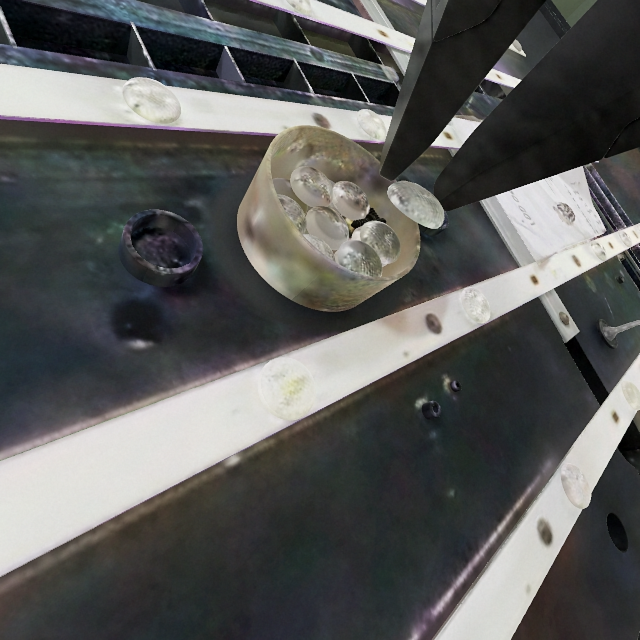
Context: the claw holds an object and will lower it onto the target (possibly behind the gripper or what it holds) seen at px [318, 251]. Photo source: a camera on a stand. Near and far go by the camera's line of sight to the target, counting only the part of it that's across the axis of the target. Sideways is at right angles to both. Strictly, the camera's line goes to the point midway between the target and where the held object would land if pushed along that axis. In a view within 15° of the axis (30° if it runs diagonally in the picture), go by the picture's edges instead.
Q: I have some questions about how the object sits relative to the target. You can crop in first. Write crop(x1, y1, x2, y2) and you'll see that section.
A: crop(270, 90, 490, 310)
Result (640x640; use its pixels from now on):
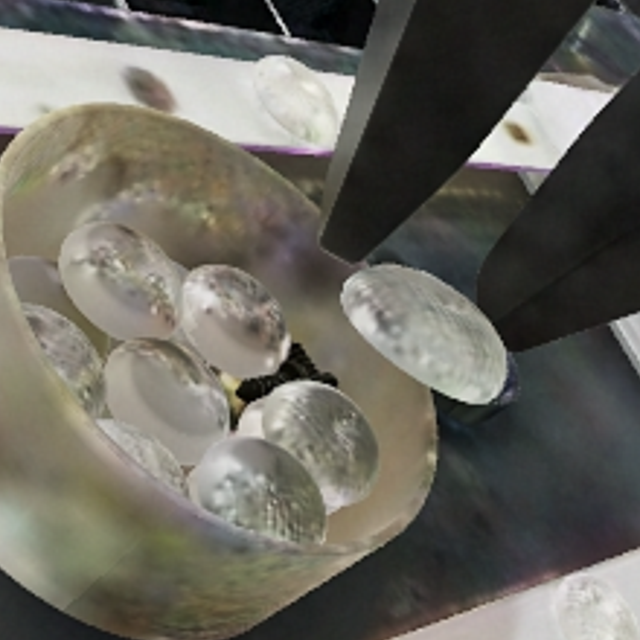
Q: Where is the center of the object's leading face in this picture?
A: (417, 344)
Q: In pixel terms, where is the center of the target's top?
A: (141, 471)
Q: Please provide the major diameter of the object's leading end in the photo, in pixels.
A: 189
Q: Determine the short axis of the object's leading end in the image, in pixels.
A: 57
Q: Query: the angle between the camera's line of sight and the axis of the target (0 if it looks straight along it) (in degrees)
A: 48.0
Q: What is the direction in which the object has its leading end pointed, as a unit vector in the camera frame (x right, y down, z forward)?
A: [-0.47, 0.66, 0.59]
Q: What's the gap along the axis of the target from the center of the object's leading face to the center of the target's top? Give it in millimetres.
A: 28.0 mm
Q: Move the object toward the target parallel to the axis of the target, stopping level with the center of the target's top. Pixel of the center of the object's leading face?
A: (224, 514)
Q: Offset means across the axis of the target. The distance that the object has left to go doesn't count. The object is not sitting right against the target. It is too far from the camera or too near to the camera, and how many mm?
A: Too far from the camera, by 4.7 mm.
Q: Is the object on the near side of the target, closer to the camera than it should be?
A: No
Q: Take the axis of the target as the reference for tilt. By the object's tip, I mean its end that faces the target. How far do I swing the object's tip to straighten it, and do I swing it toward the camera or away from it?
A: 12.4°, away from the camera
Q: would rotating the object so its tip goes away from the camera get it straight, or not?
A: yes
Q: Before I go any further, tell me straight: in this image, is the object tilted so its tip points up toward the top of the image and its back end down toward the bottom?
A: No
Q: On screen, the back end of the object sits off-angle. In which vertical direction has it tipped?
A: Up
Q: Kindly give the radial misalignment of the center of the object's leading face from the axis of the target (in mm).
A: 10.0
